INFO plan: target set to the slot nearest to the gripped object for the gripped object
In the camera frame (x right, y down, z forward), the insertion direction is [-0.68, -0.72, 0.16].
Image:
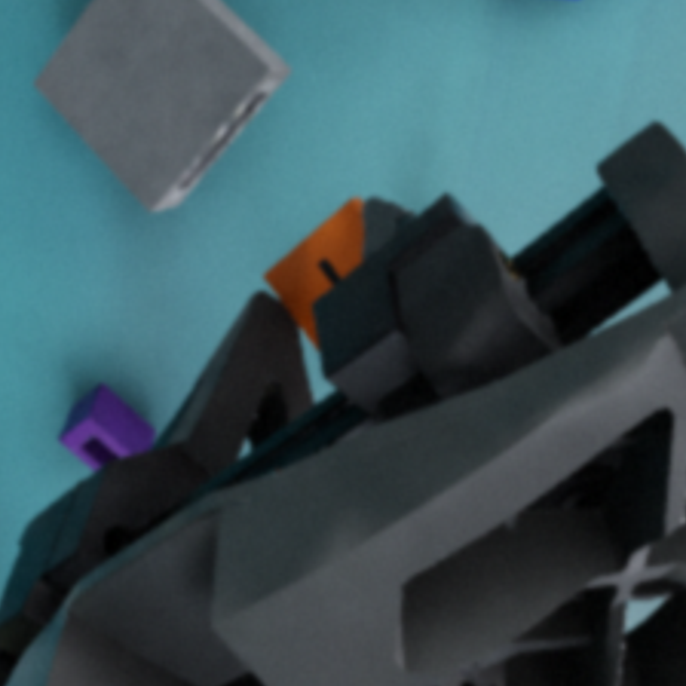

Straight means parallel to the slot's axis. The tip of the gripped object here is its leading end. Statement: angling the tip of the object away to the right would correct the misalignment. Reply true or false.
false
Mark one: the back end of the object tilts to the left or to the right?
left
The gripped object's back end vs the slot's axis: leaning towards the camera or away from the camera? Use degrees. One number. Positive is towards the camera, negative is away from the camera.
-0.4
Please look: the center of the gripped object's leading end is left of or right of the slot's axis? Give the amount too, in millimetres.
Left, 0.6 mm
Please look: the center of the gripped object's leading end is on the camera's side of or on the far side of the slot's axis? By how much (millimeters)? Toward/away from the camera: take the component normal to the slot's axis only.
Can't tell exactly from this view: probably between 5.0 mm to the camera's side and 6.0 mm to the far side. A closer look or another angle would help.
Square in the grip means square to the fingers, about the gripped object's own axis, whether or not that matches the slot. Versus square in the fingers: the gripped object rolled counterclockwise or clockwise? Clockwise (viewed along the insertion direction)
Counterclockwise
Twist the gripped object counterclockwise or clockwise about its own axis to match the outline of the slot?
Clockwise
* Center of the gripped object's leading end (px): (309, 236)
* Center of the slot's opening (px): (221, 142)
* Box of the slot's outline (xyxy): [176, 92, 268, 190]
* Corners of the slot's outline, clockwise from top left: (258, 92), (268, 92), (187, 188), (176, 190)
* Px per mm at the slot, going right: 4.3
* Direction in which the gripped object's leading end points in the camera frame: [-0.59, -0.79, 0.14]
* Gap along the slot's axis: 30.3 mm
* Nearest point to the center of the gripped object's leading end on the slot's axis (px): (311, 234)
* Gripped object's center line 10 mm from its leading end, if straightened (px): (339, 268)
